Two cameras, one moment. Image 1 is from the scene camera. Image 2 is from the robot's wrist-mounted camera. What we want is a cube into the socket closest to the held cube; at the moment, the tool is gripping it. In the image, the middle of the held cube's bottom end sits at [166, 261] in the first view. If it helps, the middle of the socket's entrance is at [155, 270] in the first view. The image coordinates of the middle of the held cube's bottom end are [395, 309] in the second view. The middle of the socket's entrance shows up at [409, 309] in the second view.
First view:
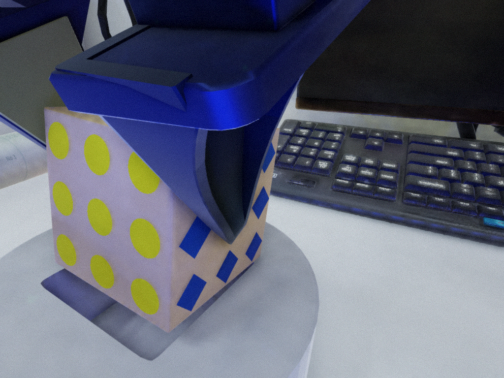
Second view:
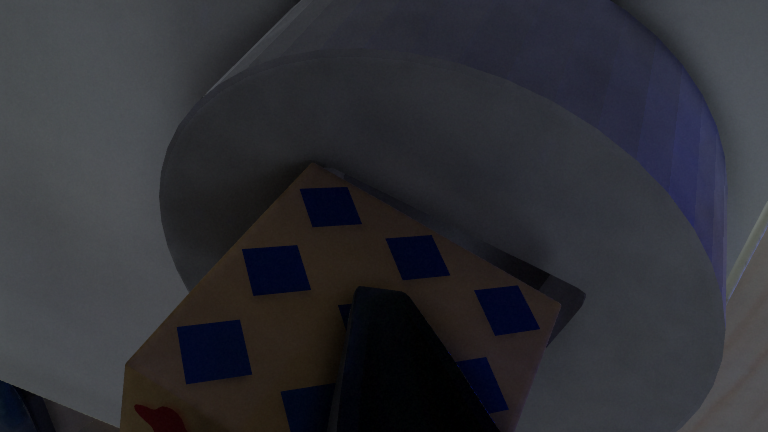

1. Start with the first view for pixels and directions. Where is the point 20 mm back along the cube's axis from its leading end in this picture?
[168, 216]

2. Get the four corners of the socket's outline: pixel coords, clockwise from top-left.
[36, 282], [158, 219], [257, 259], [151, 365]

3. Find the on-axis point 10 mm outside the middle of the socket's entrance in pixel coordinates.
[154, 249]

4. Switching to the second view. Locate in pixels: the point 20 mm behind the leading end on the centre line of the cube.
[354, 374]

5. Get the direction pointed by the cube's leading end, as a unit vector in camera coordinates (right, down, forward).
[0.42, -0.57, 0.70]

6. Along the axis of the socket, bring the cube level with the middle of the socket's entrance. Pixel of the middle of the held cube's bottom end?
[401, 296]

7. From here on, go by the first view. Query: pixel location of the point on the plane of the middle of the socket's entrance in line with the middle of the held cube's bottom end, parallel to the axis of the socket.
[167, 269]

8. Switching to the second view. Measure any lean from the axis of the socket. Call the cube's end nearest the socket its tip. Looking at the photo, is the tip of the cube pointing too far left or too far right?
It's pointing too far right.

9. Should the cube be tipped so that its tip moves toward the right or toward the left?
Its tip should move toward the left.

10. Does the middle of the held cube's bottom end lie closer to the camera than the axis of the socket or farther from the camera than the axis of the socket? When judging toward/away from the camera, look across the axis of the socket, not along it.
Closer

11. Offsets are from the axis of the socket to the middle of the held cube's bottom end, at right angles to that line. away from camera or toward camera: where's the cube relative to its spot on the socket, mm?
toward camera, 3.2 mm

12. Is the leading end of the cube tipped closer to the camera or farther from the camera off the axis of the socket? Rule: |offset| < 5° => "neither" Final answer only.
neither

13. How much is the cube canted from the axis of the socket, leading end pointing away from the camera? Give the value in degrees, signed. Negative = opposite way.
1

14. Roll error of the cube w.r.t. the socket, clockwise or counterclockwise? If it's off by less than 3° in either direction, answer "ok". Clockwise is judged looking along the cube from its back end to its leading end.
ok

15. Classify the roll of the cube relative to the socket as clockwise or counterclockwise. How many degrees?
1° counterclockwise

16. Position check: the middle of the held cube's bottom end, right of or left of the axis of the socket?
Left
